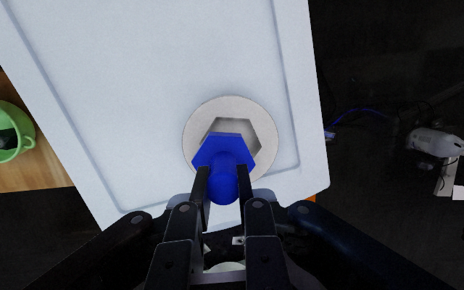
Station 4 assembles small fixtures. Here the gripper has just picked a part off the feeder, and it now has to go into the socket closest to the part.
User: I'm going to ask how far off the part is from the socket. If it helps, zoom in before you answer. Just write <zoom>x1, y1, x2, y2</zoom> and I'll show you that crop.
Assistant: <zoom>160, 100, 290, 230</zoom>
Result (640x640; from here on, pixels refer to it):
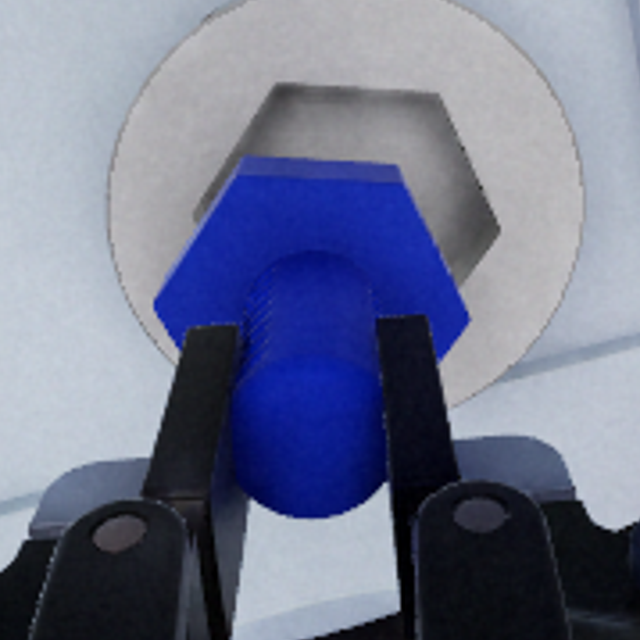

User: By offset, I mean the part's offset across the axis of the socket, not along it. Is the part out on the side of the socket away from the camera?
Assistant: Yes

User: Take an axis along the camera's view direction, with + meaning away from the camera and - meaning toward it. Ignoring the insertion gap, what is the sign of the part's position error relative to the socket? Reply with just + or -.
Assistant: +
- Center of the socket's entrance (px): [347, 223]
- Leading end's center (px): [313, 283]
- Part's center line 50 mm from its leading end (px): [313, 427]
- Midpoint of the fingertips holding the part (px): [315, 387]
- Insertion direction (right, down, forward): [-0.04, -0.31, 0.95]
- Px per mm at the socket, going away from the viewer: 5.1
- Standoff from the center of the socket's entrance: 11.3 mm
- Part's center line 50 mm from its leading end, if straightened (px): [313, 430]
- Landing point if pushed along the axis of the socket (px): [313, 261]
